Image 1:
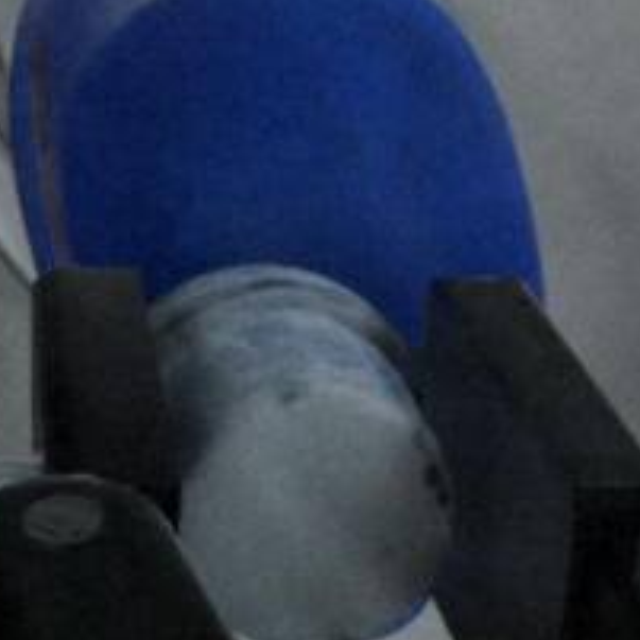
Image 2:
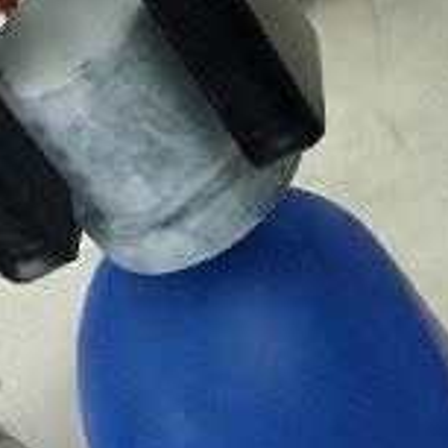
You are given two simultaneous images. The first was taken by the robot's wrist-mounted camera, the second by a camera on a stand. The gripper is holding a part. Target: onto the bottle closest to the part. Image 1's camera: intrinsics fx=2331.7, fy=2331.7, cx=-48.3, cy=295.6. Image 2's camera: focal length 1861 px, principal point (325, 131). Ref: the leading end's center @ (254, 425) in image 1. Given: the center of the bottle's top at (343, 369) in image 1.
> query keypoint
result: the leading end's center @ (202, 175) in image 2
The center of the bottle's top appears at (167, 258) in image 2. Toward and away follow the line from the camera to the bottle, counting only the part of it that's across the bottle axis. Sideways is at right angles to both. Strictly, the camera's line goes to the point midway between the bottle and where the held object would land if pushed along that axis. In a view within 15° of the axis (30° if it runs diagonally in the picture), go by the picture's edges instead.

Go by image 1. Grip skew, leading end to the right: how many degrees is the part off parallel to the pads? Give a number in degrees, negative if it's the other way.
-1

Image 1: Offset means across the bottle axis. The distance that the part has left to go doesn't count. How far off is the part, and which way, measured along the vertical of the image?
3.1 mm toward the bottom

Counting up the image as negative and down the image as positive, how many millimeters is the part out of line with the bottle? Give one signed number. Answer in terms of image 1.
+3.1 mm

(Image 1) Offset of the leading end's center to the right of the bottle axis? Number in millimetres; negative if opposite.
-7.5

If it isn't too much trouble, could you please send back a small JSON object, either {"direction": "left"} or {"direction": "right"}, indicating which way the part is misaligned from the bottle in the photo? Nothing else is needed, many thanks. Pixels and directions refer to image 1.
{"direction": "left"}

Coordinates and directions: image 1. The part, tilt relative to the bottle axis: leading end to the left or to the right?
Left

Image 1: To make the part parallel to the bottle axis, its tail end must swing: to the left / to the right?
Left

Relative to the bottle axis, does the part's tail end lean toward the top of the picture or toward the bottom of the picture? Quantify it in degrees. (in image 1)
1° down
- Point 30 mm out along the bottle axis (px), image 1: (404, 470)
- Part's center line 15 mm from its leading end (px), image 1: (291, 481)
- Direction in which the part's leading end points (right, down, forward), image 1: [-0.04, -0.21, 0.98]
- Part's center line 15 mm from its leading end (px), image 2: (121, 82)
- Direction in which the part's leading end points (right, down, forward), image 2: [0.49, 0.63, 0.60]
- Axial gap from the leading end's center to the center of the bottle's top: 5.8 mm
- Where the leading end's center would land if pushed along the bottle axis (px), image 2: (228, 210)
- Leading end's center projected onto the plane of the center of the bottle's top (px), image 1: (247, 407)
